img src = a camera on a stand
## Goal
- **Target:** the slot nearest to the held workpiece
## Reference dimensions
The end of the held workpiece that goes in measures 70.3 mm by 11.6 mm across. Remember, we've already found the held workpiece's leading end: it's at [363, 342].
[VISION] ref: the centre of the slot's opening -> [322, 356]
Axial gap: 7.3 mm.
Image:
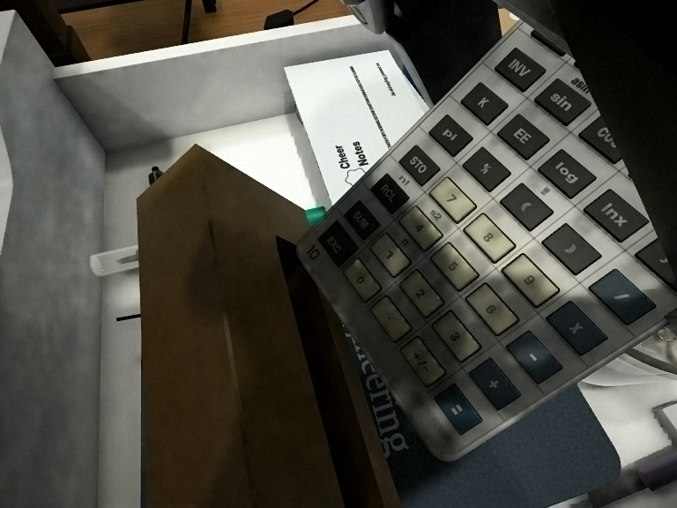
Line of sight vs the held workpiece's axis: 68 degrees
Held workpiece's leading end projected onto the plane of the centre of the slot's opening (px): [343, 352]
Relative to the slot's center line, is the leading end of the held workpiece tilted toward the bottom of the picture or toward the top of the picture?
Down
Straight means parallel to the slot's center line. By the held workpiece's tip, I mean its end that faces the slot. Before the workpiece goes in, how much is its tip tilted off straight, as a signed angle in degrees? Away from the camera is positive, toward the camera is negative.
-2°
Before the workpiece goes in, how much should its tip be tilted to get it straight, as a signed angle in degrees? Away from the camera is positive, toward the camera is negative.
+2°
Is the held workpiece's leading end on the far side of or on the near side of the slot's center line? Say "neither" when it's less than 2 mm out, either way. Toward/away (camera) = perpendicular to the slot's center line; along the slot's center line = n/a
Far side
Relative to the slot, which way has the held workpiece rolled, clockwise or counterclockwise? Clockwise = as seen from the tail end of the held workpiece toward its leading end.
Counterclockwise
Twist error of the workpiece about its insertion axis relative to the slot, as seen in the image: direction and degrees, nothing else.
counterclockwise 12°
